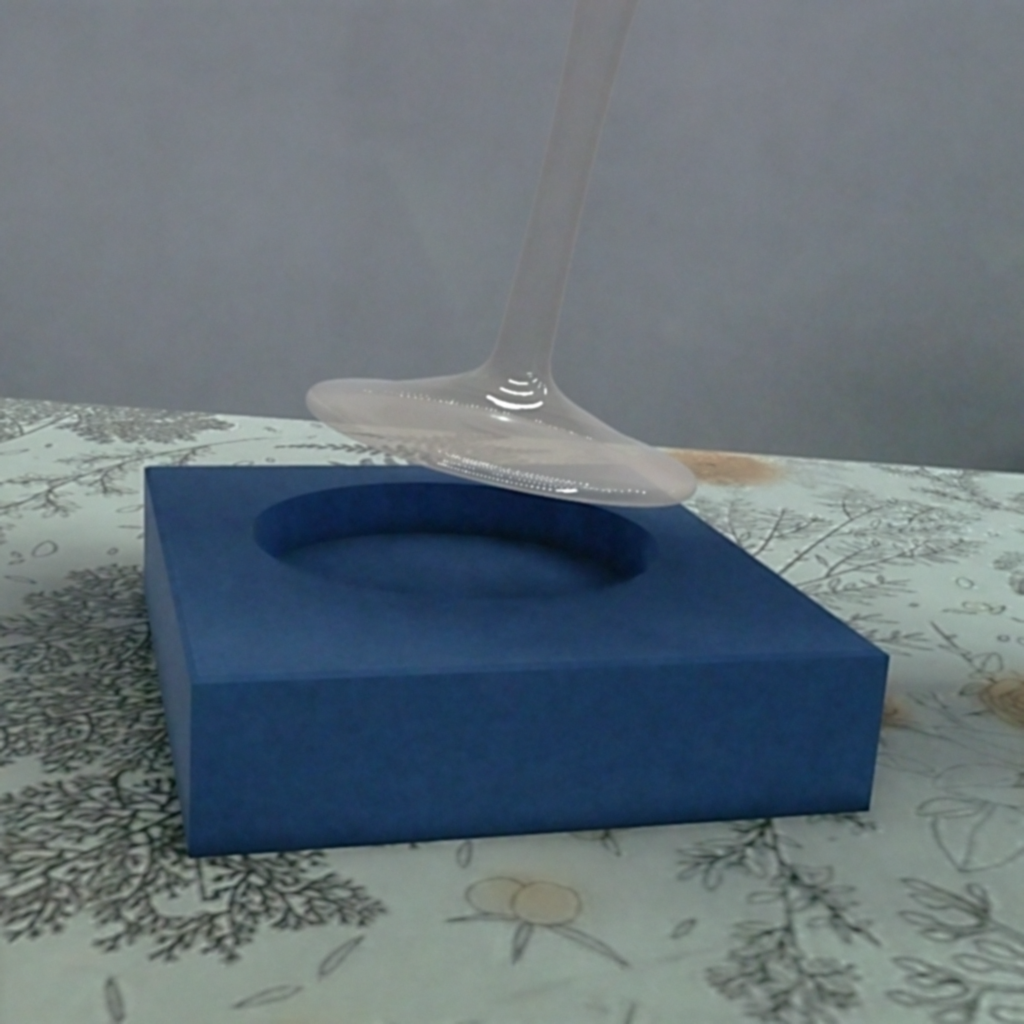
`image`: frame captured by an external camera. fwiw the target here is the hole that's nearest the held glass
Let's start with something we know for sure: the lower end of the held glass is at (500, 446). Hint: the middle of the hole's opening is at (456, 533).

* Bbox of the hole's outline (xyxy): [252, 482, 658, 598]
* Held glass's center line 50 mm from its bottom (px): (568, 161)
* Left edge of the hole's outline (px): (253, 521)
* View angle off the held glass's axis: 79°
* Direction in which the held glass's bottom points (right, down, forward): [-0.23, 0.95, 0.22]
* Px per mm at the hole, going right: 5.8
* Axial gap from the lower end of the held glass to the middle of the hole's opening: 14.6 mm
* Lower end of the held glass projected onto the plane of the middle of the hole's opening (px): (495, 527)
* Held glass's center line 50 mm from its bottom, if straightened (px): (519, 154)
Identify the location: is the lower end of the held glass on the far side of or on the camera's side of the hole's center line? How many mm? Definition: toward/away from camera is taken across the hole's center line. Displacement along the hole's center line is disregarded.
Far side, 5.6 mm
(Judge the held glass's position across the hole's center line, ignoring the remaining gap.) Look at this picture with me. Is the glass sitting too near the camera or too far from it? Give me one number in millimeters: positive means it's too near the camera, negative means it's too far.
-5.6 mm
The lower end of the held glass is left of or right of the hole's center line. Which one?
Right
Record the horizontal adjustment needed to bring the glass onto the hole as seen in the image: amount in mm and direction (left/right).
6.8 mm left
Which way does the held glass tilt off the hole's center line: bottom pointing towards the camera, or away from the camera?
Towards
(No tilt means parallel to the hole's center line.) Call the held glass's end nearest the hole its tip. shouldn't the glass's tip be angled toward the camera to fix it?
no
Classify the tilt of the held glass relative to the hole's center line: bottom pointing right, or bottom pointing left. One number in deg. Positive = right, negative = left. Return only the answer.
-10
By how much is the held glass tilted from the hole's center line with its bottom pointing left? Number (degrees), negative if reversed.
10
